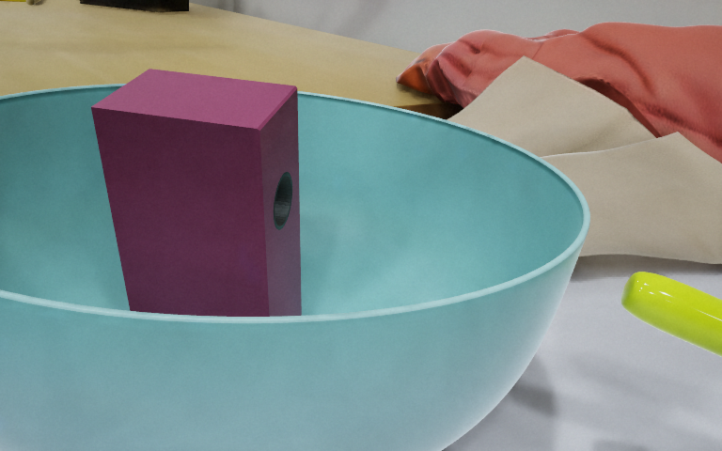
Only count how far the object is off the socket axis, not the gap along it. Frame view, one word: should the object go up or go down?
up

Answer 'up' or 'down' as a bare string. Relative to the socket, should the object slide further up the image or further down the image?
up

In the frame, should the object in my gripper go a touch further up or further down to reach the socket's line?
up

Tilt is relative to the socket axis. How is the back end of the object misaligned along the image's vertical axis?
Tilted down

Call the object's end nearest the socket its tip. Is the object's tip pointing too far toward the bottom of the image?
No

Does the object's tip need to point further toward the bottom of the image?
Yes

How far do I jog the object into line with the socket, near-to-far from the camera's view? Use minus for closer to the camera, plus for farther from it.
+5.4 mm

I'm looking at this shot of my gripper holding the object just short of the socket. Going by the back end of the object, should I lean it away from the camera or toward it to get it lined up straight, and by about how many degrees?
Toward the camera, 3°

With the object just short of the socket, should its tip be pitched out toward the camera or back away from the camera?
Back away from the camera
